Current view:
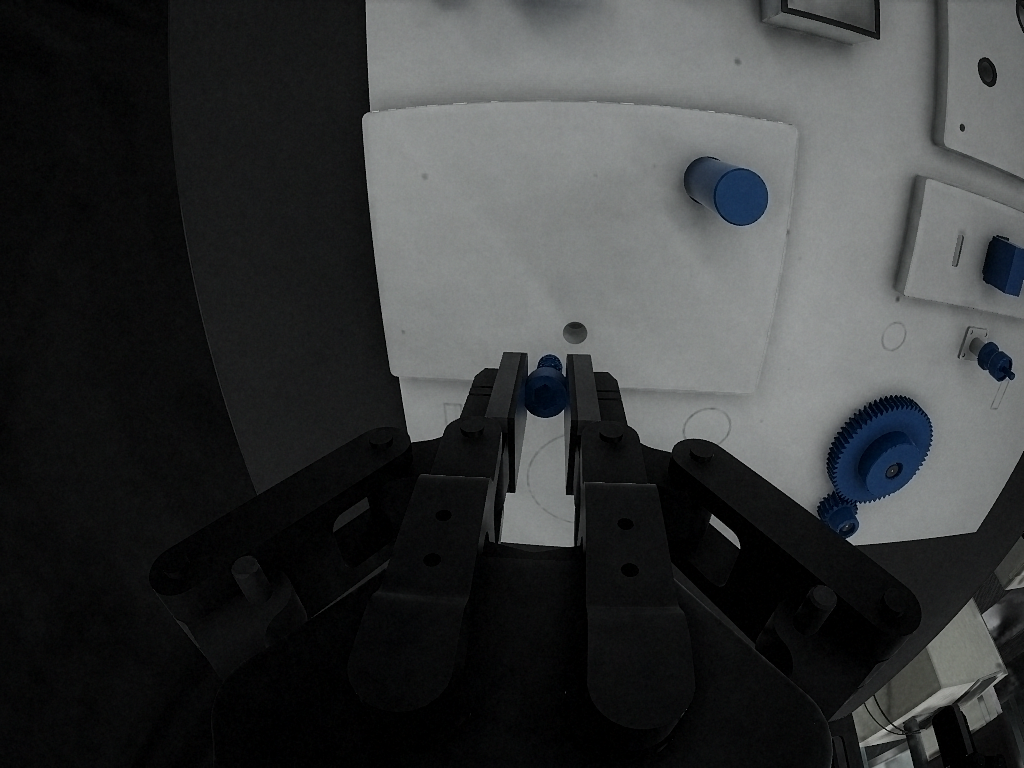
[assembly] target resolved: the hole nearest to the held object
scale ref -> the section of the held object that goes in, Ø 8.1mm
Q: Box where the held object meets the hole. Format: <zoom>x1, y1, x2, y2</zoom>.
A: <zoom>490, 290, 630, 430</zoom>
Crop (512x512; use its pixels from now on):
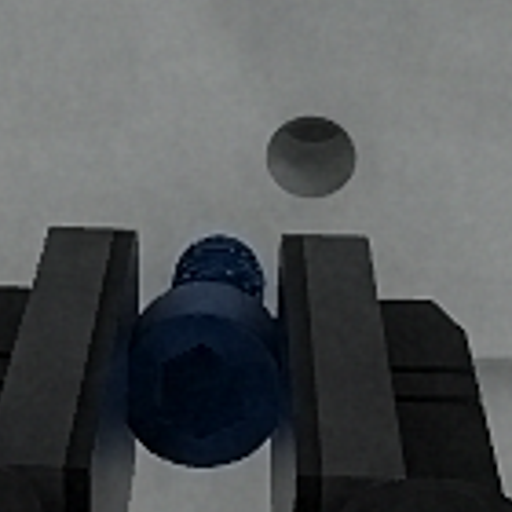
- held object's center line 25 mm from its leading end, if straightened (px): (199, 430)
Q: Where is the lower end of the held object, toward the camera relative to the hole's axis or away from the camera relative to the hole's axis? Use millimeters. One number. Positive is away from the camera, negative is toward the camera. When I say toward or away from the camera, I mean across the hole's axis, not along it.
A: +1.6
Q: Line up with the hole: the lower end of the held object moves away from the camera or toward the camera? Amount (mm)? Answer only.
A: toward, 1.6 mm
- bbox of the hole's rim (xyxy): [267, 118, 354, 198]
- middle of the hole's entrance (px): (310, 158)
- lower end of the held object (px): (219, 278)
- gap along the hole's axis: 24.4 mm
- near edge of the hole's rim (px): (314, 117)
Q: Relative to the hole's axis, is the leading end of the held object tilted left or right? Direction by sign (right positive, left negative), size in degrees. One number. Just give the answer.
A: 0
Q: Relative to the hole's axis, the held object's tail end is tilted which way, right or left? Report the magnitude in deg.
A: 0°
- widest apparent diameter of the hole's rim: 88 px
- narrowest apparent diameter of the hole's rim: 81 px
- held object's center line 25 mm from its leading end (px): (203, 378)
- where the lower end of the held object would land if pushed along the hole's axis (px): (234, 166)
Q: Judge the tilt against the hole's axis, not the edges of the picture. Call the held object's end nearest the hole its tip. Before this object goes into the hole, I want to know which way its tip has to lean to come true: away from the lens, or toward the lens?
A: Toward the lens
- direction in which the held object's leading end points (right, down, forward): [0.12, -0.34, 0.93]
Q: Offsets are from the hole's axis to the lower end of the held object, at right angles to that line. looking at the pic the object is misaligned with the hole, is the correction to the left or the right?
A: to the right
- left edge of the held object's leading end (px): (173, 275)
